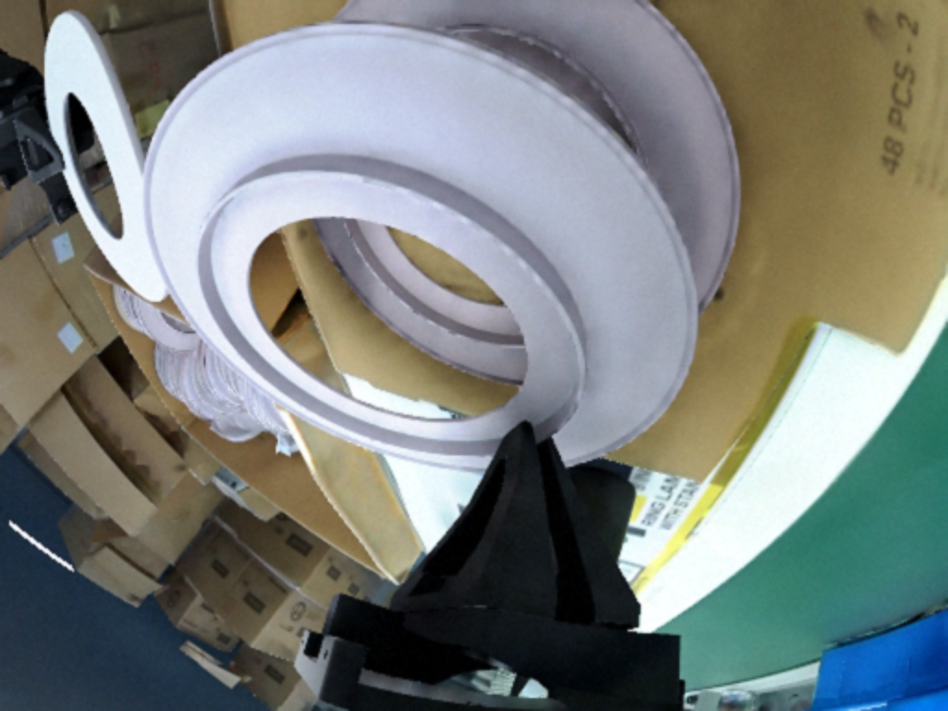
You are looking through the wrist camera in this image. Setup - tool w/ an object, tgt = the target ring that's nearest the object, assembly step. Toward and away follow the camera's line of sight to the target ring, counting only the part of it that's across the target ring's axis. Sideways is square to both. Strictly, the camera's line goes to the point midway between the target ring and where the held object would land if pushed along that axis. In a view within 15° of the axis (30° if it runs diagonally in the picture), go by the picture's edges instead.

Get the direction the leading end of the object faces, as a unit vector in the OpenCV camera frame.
[0.23, -0.78, 0.59]
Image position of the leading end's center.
[378, 339]
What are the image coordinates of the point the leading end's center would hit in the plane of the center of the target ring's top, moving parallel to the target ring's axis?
[451, 264]
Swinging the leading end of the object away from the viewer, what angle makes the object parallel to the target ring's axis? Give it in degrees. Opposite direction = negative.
-2
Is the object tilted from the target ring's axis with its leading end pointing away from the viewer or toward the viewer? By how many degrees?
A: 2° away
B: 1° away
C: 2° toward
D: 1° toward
A
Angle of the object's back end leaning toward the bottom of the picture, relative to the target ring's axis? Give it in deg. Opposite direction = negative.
15
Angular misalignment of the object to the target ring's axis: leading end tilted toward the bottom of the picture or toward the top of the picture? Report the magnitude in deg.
up, 15°
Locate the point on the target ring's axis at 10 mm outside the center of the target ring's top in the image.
[451, 216]
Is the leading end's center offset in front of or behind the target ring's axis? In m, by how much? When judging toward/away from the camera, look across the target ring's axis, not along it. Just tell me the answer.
behind, 0.0247 m
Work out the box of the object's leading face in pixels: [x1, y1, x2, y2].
[149, 19, 696, 466]
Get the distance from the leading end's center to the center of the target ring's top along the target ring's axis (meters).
0.0525 m
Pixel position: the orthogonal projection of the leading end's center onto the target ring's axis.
[381, 274]
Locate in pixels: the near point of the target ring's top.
[603, 87]
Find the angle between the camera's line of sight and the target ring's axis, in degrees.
35°
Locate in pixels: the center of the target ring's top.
[464, 207]
